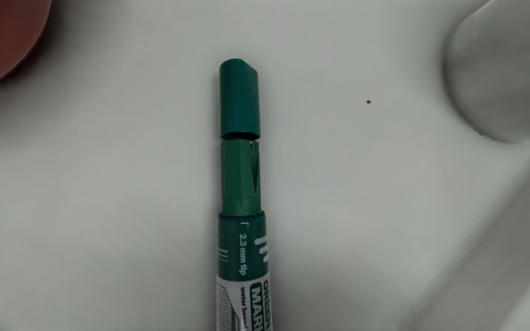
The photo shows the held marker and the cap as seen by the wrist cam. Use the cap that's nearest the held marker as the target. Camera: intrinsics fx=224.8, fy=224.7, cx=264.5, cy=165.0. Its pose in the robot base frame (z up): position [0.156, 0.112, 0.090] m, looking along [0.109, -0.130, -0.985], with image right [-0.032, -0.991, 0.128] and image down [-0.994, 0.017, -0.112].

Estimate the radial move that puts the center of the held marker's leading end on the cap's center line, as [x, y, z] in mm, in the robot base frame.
[0.0, -0.3, -4.7]
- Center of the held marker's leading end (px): (239, 142)
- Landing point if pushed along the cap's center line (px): (239, 134)
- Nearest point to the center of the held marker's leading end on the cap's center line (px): (240, 144)
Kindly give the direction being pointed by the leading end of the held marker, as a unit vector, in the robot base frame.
[1.00, 0.01, 0.05]
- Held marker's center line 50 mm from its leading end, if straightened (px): (242, 269)
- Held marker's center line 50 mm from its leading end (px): (243, 266)
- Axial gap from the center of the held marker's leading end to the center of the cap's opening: 3.4 mm
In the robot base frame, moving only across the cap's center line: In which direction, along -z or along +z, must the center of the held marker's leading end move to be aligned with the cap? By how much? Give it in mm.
-z, 4.7 mm
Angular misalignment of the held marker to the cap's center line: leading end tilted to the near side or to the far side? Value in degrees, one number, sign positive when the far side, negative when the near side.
-3
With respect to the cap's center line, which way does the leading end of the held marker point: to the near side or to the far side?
Near side
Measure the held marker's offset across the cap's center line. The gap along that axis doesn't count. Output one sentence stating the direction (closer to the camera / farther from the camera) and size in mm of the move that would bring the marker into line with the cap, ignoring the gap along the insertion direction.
Move it 4.7 mm farther from the camera.
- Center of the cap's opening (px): (240, 137)
